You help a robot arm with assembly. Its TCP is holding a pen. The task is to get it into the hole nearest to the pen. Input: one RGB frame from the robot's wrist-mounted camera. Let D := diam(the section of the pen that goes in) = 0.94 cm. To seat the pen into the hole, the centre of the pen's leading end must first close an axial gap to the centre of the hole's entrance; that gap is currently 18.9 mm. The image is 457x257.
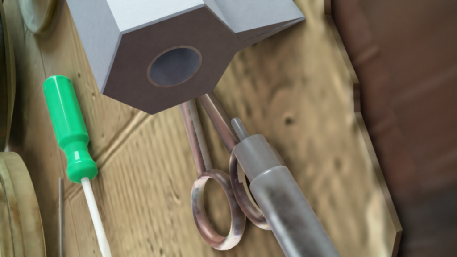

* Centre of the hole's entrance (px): (174, 67)
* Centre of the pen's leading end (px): (233, 118)
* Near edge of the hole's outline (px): (165, 52)
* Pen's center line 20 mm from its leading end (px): (275, 190)
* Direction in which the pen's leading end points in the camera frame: [-0.43, -0.78, 0.45]
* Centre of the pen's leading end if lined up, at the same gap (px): (204, 126)
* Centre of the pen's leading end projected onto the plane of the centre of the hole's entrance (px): (202, 61)
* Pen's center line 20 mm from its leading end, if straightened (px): (273, 191)
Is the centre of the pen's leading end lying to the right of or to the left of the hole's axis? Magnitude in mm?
6.8 mm right
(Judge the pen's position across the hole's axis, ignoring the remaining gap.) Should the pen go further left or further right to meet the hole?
left
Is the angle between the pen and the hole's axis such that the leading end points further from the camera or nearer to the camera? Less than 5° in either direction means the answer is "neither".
neither
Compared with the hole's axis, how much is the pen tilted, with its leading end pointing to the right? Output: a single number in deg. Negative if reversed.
-1
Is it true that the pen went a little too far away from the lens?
Yes
